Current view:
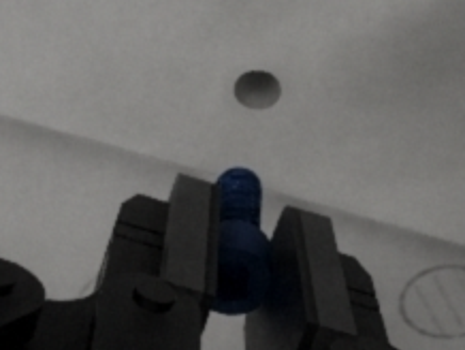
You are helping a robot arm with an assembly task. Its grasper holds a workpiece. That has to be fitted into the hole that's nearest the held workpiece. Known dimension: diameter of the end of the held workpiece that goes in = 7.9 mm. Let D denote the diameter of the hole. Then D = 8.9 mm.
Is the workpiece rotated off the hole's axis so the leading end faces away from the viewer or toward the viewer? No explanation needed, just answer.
Away
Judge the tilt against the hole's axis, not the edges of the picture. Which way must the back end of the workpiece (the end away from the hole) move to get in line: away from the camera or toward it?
Away from the camera
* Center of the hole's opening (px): (257, 90)
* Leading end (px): (238, 187)
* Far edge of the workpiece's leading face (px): (237, 207)
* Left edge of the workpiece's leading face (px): (215, 185)
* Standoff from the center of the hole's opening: 31.0 mm
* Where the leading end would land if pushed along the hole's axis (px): (245, 87)
